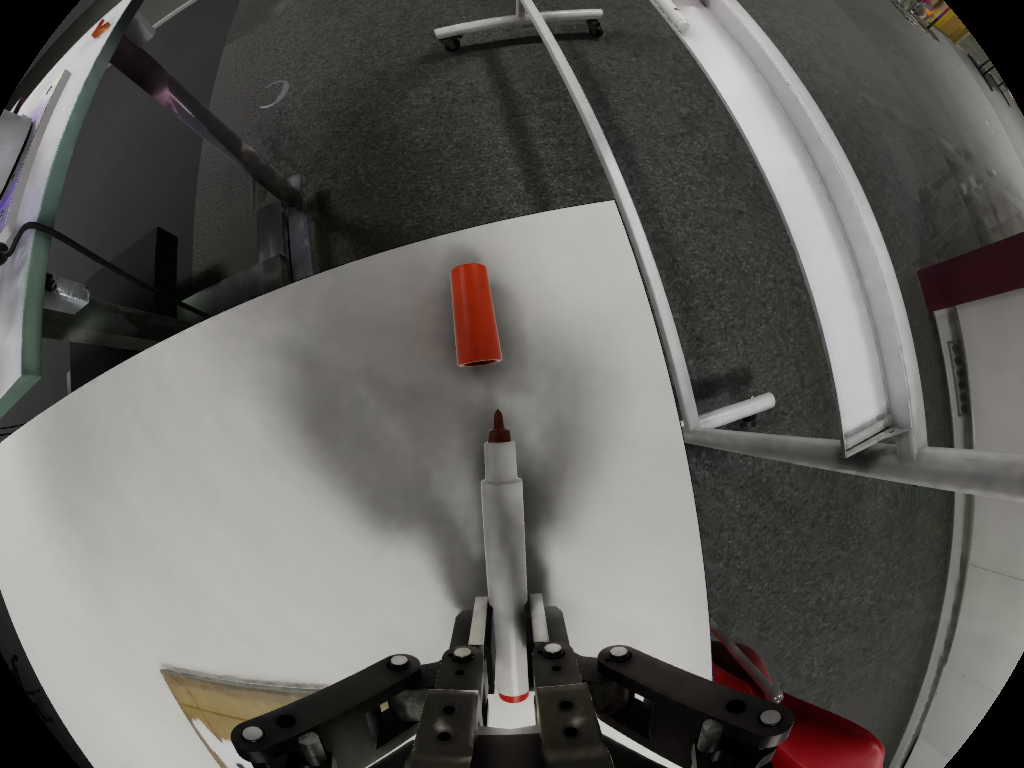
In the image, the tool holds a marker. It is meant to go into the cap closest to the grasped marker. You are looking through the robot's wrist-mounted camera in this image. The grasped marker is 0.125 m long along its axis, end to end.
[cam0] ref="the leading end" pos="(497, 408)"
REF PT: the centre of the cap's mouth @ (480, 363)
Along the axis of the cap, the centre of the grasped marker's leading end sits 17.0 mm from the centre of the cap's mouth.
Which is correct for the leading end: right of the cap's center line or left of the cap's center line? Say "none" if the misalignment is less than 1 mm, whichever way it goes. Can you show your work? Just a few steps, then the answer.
Leading end at (497, 408), cap at (480, 363)
Gap along the axis ≈ 17.0 mm
Pushed straight in, it lands at (491, 361)
Its miss has a component of 11.5 px right
Scale that way ≈ 2.76 px/mm
Offset = 11.5 / 2.76 = 4.2 mm
Answer: right
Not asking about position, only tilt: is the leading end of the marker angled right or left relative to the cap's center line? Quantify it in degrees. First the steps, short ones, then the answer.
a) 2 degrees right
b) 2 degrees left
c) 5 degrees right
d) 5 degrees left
Leading end at (497, 408)
50 mm back along its center line: (504, 542)
If it were straight, that would be at (516, 540)
The difference has a component of 12.1 px left
At about 2.7 px/mm, that's 12.1 / 2.7 = 4.5 mm
Its rear end leans asin(4.5 / 50) = 5° that way, so its leading end points right
Answer: c
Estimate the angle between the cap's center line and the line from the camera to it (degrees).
83
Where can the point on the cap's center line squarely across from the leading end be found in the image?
(486, 409)
